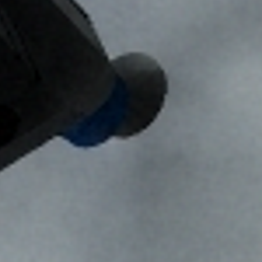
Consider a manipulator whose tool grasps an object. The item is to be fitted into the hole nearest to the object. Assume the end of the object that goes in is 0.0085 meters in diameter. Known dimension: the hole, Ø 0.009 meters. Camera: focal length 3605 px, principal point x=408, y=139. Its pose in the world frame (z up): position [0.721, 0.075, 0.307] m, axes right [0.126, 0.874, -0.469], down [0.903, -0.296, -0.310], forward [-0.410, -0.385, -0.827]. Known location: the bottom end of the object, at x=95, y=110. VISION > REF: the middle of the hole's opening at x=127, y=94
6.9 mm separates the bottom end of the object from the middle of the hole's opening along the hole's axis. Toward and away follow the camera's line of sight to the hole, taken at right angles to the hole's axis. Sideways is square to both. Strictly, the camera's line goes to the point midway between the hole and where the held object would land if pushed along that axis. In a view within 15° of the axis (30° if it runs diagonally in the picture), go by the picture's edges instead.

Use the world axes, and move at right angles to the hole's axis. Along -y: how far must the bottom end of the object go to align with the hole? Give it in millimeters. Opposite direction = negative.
0.2
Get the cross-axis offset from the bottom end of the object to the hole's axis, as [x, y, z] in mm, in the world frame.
[-4.2, -0.2, 0.0]
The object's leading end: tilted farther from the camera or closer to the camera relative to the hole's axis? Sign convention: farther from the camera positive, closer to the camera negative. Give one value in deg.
-2
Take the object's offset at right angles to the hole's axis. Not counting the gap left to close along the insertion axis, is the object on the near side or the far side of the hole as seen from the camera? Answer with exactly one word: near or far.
near
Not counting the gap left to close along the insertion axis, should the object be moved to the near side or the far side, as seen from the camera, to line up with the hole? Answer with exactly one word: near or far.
far
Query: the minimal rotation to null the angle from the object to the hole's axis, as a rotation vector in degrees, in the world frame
[1, 4, 0]
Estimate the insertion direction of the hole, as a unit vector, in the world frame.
[0.00, 0.00, -1.00]
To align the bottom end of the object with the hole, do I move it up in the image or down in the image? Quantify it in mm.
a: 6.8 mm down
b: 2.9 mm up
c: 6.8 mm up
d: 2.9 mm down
b
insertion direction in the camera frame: [0.47, 0.31, 0.83]
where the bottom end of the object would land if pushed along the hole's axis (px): x=132, y=131
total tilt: 4°
